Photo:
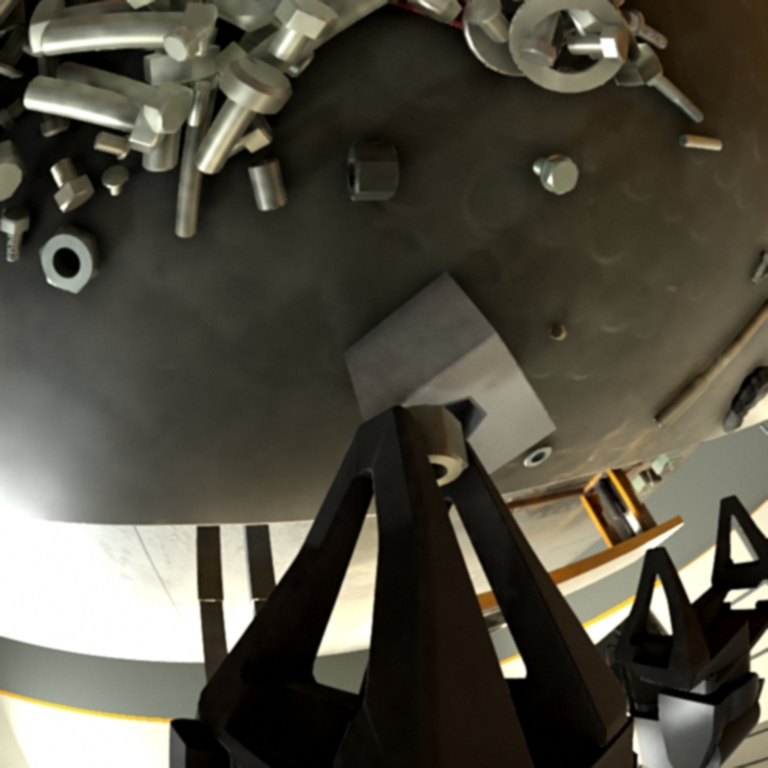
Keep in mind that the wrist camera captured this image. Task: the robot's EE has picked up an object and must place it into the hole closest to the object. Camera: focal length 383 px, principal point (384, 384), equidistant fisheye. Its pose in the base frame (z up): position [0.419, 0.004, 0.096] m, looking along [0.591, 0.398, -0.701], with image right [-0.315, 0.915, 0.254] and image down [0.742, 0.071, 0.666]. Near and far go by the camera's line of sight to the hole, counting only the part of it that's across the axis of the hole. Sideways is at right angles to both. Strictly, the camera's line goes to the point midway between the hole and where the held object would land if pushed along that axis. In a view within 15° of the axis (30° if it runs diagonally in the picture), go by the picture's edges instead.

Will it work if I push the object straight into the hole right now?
No. Tilt the object's rear end 14 degrees to the right, pivoting on its leading end. Shift the object 6.8 mm to the right and 15.7 mm away from the viewer. Then push it straight in.

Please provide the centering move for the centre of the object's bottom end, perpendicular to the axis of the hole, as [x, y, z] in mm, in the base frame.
[7.6, 15.3, 0.0]

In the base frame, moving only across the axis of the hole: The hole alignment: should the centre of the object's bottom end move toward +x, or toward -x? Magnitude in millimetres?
7.6 mm +x

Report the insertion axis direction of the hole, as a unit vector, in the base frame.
[0.00, 0.00, -1.00]

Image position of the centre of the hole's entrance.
(449, 426)

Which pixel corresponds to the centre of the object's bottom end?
(420, 424)

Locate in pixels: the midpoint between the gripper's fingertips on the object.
(415, 432)

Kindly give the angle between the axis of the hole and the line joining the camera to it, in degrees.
55

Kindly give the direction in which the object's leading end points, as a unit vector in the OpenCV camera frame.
[-0.04, -0.76, 0.64]

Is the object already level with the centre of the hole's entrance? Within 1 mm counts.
no

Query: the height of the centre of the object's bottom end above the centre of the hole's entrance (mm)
7.0

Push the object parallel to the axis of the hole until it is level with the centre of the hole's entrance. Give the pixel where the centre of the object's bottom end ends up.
(411, 404)
